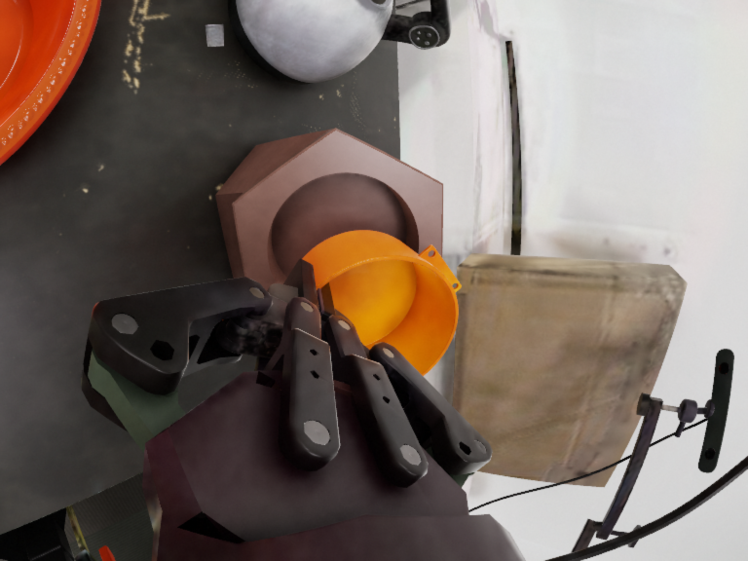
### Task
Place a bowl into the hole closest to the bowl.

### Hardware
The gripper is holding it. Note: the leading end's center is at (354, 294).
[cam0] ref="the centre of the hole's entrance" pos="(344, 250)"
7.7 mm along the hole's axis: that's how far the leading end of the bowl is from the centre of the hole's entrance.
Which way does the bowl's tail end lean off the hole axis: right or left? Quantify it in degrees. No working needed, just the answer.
right, 6°
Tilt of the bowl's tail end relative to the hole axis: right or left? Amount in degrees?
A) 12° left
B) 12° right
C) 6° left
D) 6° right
D
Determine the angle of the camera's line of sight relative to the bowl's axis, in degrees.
34°
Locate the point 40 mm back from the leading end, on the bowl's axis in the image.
(376, 335)
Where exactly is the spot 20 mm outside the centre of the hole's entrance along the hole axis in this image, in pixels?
(348, 262)
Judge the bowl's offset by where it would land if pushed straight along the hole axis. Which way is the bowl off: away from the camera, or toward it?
away
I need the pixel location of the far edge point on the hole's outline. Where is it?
(365, 314)
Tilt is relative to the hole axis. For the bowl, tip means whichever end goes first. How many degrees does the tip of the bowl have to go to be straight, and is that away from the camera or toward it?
7°, away from the camera
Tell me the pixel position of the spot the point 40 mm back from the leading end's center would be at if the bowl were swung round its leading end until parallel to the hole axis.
(366, 331)
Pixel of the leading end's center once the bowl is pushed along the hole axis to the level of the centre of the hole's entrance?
(352, 288)
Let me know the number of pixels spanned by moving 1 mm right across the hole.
1.8
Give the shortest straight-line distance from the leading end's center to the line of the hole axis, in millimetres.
24 mm
